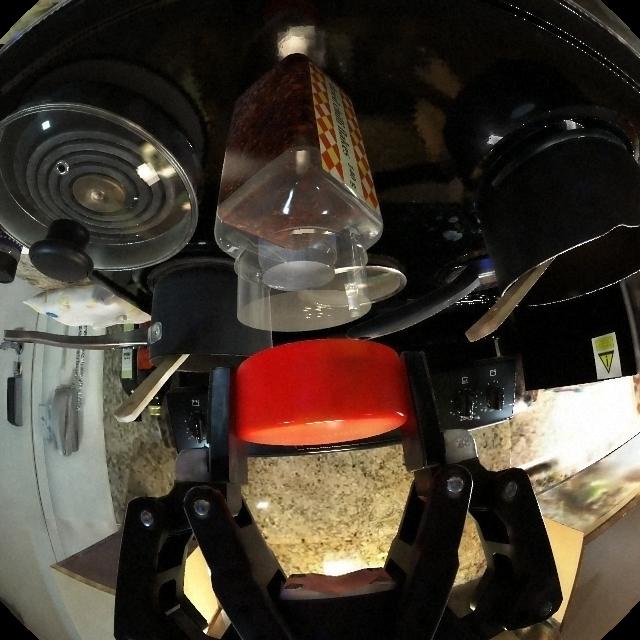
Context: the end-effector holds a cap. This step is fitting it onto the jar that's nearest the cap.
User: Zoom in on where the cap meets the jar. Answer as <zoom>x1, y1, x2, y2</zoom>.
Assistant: <zoom>200, 230, 520, 550</zoom>
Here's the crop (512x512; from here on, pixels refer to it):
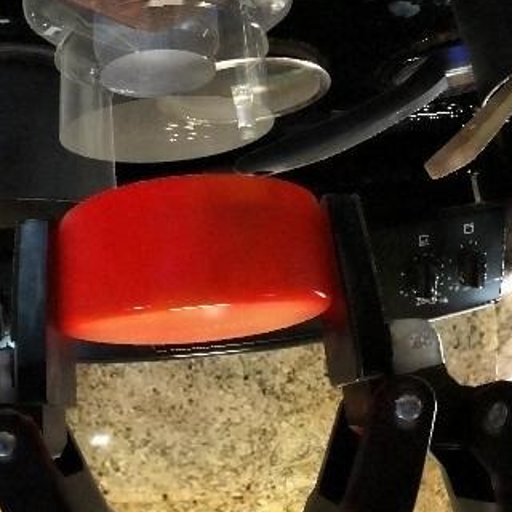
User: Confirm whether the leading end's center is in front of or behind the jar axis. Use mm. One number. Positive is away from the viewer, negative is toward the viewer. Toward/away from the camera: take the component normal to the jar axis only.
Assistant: -4
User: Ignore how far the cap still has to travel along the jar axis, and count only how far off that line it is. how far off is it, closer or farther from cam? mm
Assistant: closer, 4 mm
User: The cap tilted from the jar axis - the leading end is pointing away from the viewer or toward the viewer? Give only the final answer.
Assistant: Away
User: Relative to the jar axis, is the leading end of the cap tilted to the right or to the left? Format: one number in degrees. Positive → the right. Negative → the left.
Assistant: +1
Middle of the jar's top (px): [167, 136]
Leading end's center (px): [189, 227]
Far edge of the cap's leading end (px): [190, 261]
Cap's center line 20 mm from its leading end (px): [196, 318]
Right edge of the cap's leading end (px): [314, 216]
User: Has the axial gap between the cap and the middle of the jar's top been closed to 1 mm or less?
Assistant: No
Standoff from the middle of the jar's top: 22 mm
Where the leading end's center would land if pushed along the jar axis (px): [181, 131]
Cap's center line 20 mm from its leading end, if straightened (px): [197, 318]
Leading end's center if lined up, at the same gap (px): [174, 230]
